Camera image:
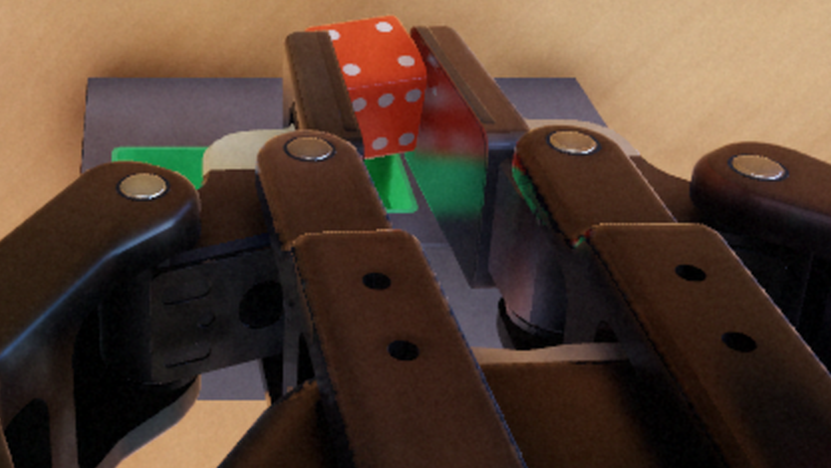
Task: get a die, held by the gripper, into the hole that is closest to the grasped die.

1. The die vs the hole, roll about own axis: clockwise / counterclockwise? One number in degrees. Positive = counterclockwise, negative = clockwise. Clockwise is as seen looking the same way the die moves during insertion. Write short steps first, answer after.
Across its leading end, its midline runs from (310, 135) to (405, 119)
Matched to the hole, that would run from (308, 127) to (408, 126)
So it's rolled about 12° counterclockwise
Answer: 12
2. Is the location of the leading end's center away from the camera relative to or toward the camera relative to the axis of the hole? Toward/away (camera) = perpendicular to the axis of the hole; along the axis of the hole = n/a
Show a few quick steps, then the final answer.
Leading end at (358, 127), hole at (353, 178)
Gap along the axis ≈ 11.9 mm
Pushed straight in, it lands at (351, 190)
Its miss has a component of 12.2 px toward the camera
Scale that way ≈ 3.74 px/mm
Offset = 12.2 / 3.74 = 3.3 mm
Answer: Toward
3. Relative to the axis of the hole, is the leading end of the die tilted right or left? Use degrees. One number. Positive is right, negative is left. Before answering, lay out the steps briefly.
Leading end at (358, 127)
10 mm back along its center line: (364, 76)
If it were straight, that would be at (364, 70)
The difference has a component of 0.8 px right
At about 6.9 px/mm, that's 0.8 / 6.9 = 0.1 mm
Its back end leans asin(0.1 / 10) = 1° that way, so its leading end points left
Answer: -1
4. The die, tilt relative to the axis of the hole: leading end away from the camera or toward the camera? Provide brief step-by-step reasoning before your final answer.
Leading end at (358, 127)
10 mm back along its center line: (364, 76)
If it were straight, that would be at (364, 70)
The difference has a component of 5.0 px toward the camera
At about 3.43 px/mm, that's 5.0 / 3.43 = 1.5 mm
Its back end leans asin(1.5 / 10) = 9° that way, so its leading end points away from the camera
Answer: Away
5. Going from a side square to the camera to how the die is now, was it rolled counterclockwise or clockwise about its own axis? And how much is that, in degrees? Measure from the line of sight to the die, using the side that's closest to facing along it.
26 deg counterclockwise
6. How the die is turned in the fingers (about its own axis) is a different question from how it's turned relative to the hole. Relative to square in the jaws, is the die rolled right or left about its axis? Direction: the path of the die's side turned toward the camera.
Right
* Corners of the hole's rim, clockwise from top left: (296, 149), (392, 149), (413, 209), (310, 209)
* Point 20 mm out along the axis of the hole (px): (364, 70)
